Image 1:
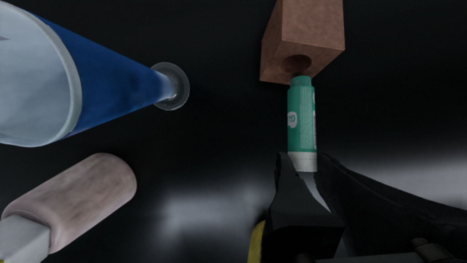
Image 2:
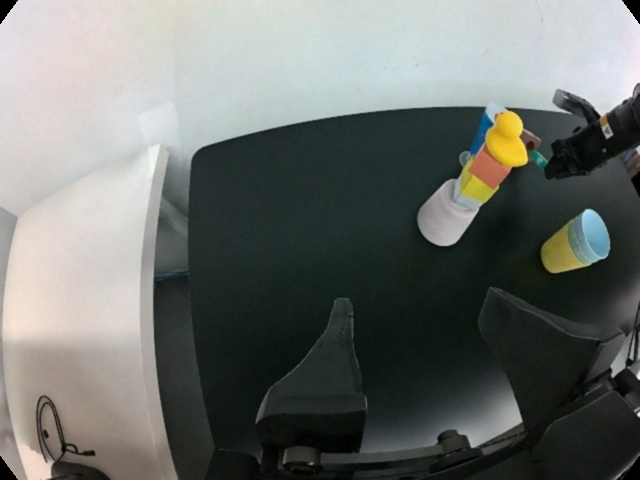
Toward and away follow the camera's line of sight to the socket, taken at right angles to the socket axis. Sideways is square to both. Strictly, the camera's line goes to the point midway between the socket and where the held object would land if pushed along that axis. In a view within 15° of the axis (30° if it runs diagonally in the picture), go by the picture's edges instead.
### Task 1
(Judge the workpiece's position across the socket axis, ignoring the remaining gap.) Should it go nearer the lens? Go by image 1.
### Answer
Yes
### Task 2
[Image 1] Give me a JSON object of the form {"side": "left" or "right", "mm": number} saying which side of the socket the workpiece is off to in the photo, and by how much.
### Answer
{"side": "right", "mm": 3.7}
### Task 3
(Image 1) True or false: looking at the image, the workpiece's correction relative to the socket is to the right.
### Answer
False
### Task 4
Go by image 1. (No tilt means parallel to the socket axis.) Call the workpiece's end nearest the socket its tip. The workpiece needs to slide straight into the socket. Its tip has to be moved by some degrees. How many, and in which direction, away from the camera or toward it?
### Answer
3.7 degrees, away from the camera.
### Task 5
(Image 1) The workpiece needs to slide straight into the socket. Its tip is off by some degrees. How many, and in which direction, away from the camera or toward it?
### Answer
3.7 degrees, toward the camera.
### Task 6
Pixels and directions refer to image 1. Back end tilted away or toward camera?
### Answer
away
